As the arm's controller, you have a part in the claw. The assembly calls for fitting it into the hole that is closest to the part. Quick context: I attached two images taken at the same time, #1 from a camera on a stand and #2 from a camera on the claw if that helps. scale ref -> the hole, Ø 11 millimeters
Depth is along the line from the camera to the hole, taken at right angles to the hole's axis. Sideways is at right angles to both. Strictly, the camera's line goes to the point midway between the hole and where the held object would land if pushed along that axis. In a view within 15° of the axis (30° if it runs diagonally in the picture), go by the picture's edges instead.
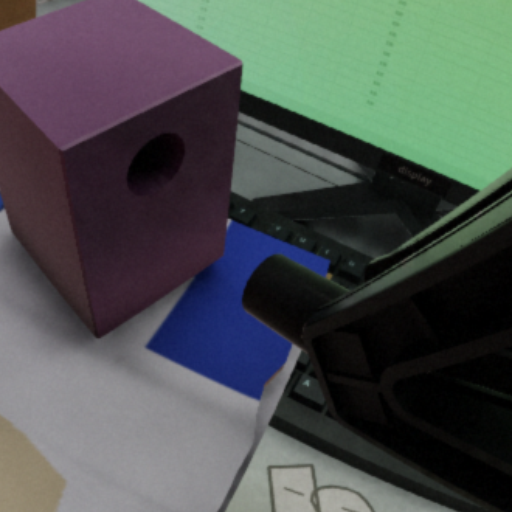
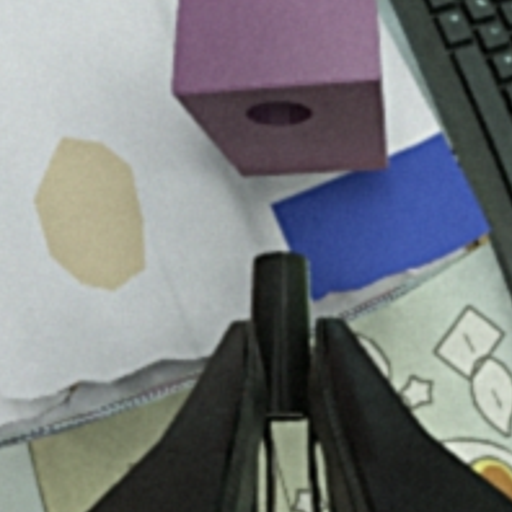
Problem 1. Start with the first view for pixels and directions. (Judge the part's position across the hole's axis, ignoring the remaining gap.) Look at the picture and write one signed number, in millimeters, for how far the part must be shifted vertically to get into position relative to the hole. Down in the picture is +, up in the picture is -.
-2.8 mm

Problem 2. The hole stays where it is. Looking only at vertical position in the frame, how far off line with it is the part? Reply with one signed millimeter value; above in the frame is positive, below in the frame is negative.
-2.8 mm

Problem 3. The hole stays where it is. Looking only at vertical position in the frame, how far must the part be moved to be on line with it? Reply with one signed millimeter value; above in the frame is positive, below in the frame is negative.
+2.8 mm

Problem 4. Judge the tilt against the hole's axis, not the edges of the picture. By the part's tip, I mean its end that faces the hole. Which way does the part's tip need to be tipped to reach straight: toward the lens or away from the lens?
Toward the lens, by 9°.

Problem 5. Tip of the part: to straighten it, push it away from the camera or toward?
Toward

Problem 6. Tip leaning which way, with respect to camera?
Away from the camera.

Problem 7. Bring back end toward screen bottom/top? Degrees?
Toward screen bottom, 8°

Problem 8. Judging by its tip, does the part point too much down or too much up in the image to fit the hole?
down

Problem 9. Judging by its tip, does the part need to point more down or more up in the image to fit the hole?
up

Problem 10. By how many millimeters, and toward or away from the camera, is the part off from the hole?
3.2 mm away from the camera.

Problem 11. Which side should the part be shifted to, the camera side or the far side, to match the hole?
The camera side, 3.2 mm.
